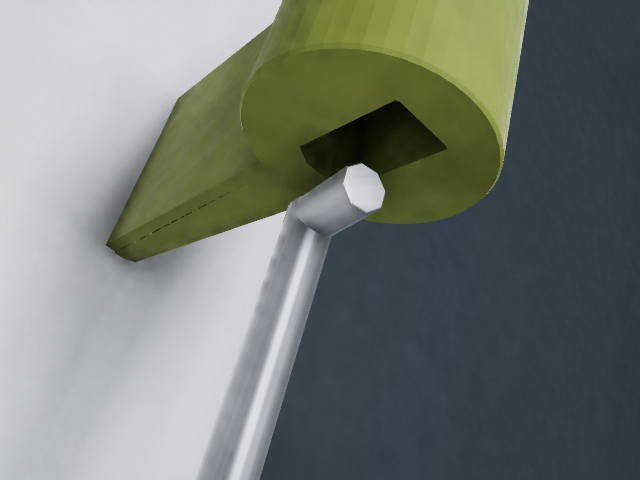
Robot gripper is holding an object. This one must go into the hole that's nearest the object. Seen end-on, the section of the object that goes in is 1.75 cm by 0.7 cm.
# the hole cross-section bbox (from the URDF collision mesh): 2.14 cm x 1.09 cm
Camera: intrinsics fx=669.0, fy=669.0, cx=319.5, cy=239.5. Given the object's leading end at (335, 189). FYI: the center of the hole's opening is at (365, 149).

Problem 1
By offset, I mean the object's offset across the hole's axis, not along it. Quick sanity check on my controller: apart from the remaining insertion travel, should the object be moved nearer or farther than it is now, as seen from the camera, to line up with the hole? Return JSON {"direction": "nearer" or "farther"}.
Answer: {"direction": "nearer"}
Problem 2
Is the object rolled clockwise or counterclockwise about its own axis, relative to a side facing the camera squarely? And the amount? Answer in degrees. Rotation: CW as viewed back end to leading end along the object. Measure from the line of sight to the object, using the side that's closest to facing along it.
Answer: 25° clockwise
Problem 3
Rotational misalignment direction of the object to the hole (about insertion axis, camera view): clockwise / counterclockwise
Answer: counterclockwise
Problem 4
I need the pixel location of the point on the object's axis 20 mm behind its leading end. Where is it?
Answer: (299, 308)
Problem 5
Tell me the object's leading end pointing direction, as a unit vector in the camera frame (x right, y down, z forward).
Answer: [0.26, -0.83, 0.49]
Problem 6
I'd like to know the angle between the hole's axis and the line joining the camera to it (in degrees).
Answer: 52
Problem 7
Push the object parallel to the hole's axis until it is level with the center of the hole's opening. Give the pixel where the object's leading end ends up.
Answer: (342, 166)
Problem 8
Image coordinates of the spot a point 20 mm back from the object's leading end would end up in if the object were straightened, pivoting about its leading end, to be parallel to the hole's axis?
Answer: (298, 308)
